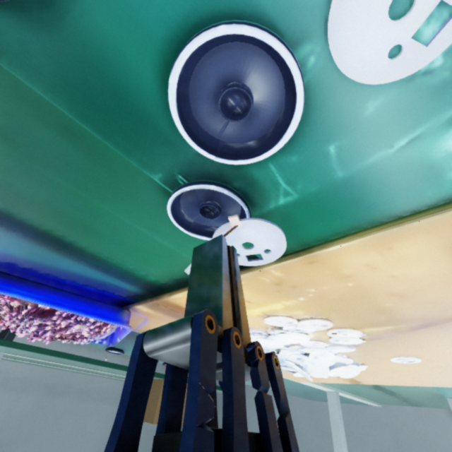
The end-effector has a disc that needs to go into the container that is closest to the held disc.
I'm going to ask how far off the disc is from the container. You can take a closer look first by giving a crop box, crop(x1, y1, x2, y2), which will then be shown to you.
crop(120, 110, 390, 380)
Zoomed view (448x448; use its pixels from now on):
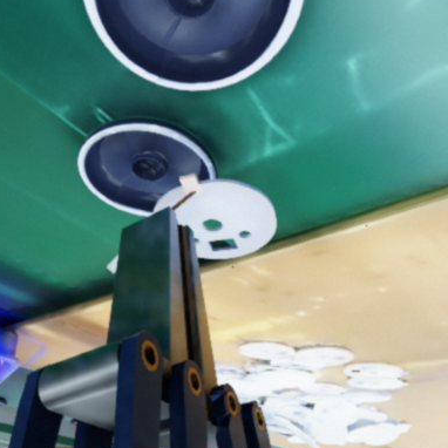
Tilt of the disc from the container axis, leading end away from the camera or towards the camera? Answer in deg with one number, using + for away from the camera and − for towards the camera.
1.4
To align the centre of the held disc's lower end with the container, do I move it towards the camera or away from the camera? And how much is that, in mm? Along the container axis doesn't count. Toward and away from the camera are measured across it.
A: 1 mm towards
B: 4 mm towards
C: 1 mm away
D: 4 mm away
D
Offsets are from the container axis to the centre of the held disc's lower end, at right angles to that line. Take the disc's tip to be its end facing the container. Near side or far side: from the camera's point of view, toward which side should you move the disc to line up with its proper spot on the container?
Far side
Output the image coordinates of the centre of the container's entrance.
(147, 177)
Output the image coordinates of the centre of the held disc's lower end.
(210, 219)
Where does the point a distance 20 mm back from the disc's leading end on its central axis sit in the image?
(207, 260)
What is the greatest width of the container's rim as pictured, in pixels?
125
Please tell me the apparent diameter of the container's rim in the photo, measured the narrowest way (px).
80
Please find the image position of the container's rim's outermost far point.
(145, 212)
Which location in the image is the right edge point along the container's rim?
(209, 185)
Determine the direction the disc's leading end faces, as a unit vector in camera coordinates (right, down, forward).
[0.11, -0.76, 0.64]
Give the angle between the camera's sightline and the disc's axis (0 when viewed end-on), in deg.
54.0
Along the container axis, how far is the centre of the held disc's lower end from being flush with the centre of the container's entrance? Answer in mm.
22 mm
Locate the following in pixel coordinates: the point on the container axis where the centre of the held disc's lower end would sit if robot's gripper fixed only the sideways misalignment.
(139, 215)
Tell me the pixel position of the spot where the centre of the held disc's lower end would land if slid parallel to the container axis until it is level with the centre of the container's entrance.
(212, 180)
